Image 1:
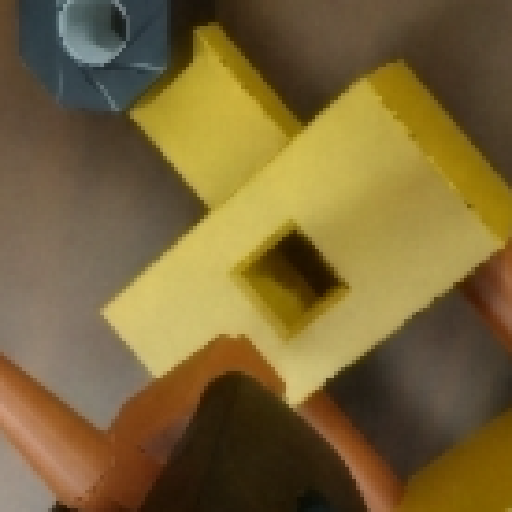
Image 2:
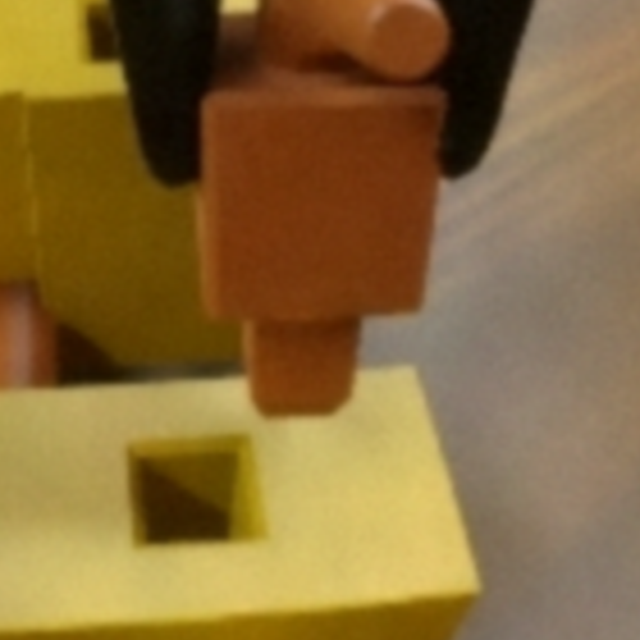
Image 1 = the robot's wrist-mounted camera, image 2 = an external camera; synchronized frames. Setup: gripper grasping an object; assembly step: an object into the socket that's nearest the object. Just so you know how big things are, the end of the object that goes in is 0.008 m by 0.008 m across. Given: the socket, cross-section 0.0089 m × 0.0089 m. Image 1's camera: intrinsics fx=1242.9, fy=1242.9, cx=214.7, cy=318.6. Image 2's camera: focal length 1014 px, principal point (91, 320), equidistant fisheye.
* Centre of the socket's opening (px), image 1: (288, 281)
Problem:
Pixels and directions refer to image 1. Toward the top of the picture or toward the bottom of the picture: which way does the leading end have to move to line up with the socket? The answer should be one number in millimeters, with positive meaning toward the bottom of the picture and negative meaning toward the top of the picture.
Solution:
-9
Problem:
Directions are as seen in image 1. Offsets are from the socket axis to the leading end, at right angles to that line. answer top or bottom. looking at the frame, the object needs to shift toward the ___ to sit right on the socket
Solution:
top
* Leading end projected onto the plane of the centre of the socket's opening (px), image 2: (285, 443)
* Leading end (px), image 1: (243, 366)
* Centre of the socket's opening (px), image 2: (194, 489)
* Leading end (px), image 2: (294, 395)
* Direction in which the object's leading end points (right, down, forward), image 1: [0.21, -0.38, 0.90]
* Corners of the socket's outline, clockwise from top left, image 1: (232, 274), (291, 224), (345, 289), (285, 337)
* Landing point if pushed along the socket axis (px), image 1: (260, 349)
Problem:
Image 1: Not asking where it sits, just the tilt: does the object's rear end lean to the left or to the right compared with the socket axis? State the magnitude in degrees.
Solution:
Right, 7.6 degrees
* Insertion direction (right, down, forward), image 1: [0.34, -0.29, 0.90]
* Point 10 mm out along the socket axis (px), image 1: (261, 305)
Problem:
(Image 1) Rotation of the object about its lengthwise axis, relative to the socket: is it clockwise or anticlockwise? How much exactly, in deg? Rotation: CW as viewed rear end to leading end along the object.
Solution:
Clockwise, 4.1 degrees
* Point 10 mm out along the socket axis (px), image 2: (200, 414)
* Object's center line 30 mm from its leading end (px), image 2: (310, 45)
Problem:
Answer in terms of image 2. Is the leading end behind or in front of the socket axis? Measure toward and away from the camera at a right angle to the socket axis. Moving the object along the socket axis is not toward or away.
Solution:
Behind
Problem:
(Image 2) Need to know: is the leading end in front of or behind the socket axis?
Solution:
Behind
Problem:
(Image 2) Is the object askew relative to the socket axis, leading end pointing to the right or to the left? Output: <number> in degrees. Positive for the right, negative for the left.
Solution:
4.0
